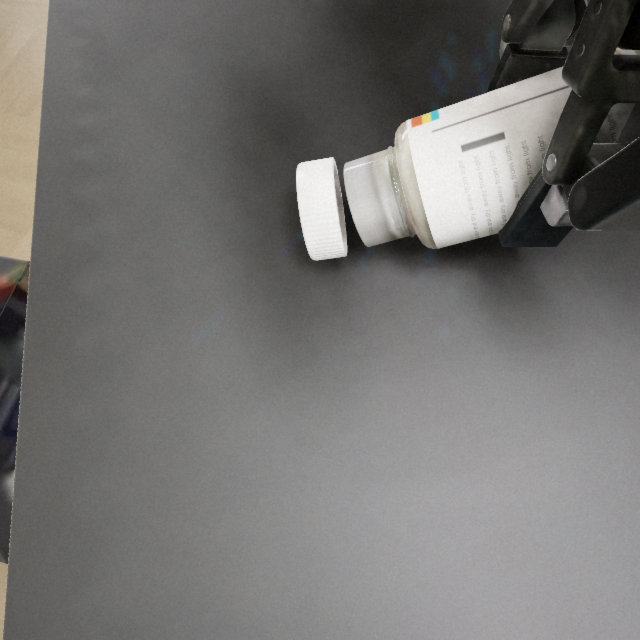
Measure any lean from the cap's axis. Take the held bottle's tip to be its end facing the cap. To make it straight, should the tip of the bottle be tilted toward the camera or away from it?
The tip should be tilted 9° toward the camera.
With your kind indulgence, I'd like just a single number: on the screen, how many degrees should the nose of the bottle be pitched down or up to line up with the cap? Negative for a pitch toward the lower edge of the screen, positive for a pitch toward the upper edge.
+8°
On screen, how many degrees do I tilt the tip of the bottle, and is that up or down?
8°, up
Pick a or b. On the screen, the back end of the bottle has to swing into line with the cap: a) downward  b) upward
a
